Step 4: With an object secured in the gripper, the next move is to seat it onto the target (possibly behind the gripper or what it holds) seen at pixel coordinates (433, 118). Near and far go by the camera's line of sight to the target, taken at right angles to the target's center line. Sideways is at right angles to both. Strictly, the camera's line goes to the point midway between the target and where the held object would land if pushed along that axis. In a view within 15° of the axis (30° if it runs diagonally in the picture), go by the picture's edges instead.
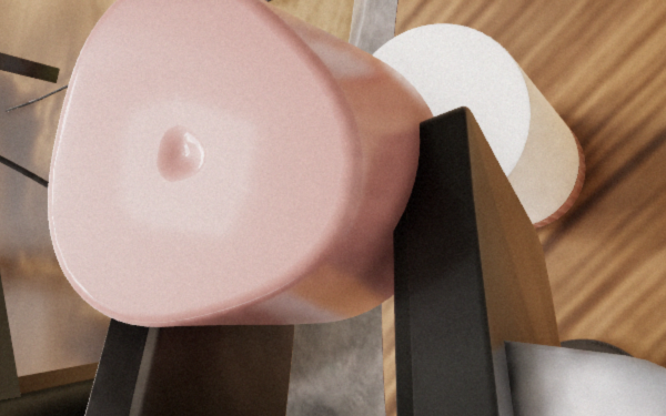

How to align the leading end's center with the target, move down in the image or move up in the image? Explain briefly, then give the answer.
Leading end at [314, 184], target at [433, 118]
Gap along the axis ≈ 36.0 mm
Pushed straight on, it lands at [415, 203]
Its miss has a component of 86.0 px down in the image
Scale that way ≈ 7.16 px/mm
Offset = 86.0 / 7.16 = 12.0 mm
Answer: up
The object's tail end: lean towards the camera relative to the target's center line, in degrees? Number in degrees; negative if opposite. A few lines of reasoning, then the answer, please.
If it were straight, the object would be seen about 24° from end-on
It's seen about 24° from end-on
Its tail end leans 24 - 24 = 0°
Answer: 0
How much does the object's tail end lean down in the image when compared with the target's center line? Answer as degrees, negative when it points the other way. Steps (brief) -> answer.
Leading end at [314, 184]
20 mm back along its center line: [210, 161]
If it were straight, that would be at [212, 164]
The difference has a component of 2.7 px up in the image
At about 12.76 px/mm, that's 2.7 / 12.76 = 0.2 mm
Its tail end leans asin(0.2 / 20) = 1° that way, so its leading end points down in the image
Answer: -1
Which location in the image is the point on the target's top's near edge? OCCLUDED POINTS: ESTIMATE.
[524, 150]
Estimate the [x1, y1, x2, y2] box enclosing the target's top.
[343, 22, 530, 214]
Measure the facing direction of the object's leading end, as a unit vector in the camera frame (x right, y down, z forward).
[0.39, 0.05, 0.92]
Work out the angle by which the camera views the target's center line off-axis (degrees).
18
